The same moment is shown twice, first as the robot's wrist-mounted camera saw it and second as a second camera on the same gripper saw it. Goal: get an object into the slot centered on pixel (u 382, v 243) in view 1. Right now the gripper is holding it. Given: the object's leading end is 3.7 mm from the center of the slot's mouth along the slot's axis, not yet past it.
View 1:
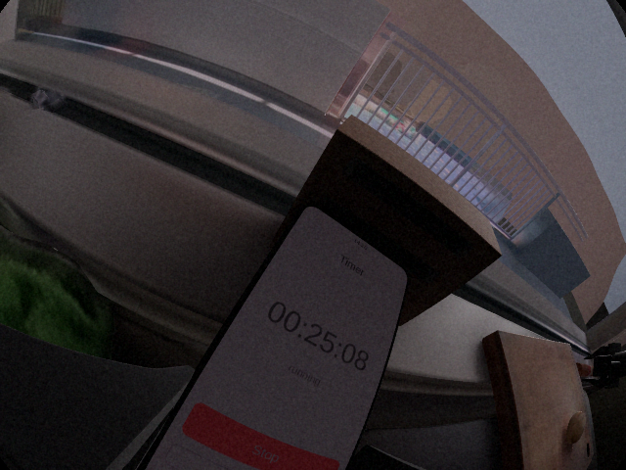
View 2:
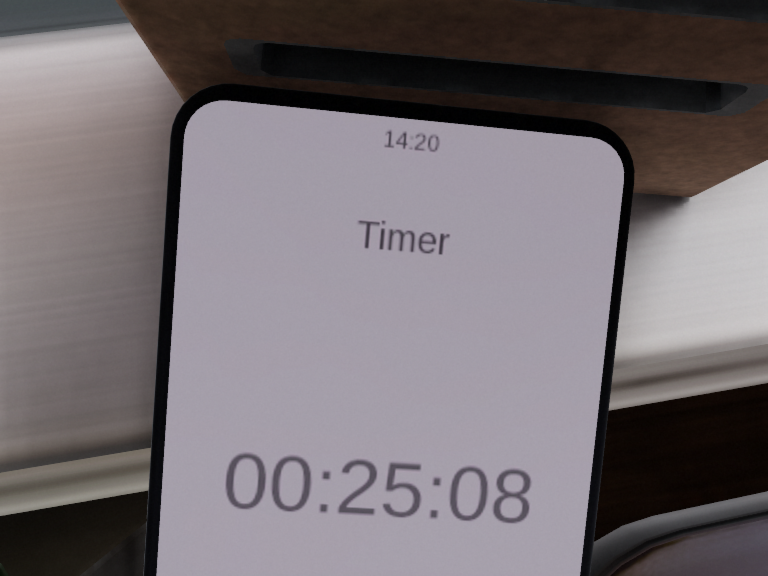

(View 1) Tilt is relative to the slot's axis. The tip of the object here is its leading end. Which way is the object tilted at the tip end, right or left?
Right
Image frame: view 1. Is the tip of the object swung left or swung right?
It's swung right.
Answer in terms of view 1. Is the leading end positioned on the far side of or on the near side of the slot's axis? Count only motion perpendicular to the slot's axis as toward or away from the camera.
Near side
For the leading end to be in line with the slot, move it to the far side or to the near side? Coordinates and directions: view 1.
Far side
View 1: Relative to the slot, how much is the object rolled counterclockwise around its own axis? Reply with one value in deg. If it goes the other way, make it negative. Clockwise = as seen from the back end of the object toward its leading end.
-3
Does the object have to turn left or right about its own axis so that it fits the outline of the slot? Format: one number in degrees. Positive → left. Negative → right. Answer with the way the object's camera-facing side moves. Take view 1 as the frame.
3
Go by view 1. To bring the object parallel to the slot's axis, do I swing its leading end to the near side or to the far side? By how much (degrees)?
Far side, 10 degrees
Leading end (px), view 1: (358, 239)
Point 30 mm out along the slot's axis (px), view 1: (375, 282)
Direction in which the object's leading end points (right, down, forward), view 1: [0.39, -0.68, 0.62]
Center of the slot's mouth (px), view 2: (497, 79)
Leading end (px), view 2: (411, 106)
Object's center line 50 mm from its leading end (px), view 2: (384, 412)
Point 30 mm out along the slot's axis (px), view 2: (487, 271)
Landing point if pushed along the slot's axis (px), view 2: (413, 83)
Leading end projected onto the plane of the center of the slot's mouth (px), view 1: (360, 235)
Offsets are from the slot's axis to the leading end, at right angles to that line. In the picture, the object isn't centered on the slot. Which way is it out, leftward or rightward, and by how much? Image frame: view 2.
Leftward, 13.3 mm
